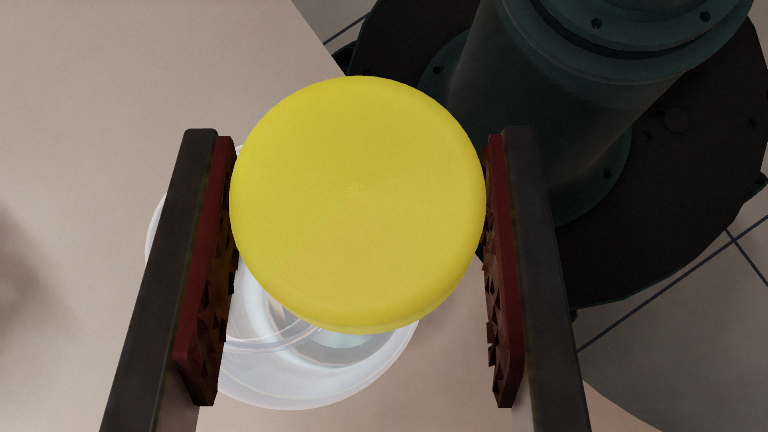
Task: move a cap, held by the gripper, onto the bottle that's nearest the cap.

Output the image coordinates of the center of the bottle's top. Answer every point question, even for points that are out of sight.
[245, 250]
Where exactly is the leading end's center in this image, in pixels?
[361, 217]
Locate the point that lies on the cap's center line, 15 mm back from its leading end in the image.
[357, 196]
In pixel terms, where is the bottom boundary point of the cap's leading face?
[360, 335]
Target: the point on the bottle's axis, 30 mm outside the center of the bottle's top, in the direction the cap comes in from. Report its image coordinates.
[202, 232]
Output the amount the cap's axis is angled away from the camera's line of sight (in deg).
12 degrees
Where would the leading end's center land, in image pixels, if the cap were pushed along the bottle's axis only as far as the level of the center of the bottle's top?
[363, 222]
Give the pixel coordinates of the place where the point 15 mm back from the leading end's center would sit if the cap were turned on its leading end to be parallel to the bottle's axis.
[356, 204]
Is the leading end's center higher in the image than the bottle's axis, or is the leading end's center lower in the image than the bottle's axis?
Higher
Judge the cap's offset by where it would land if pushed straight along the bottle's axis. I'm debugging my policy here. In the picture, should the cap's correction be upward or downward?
Downward
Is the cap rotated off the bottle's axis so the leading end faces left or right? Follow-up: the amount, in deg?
0 degrees
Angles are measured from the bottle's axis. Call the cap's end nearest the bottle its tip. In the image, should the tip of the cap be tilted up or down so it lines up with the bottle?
up
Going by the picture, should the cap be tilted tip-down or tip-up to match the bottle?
tip-up
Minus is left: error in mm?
21.6 mm
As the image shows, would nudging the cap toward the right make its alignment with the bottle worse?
Yes
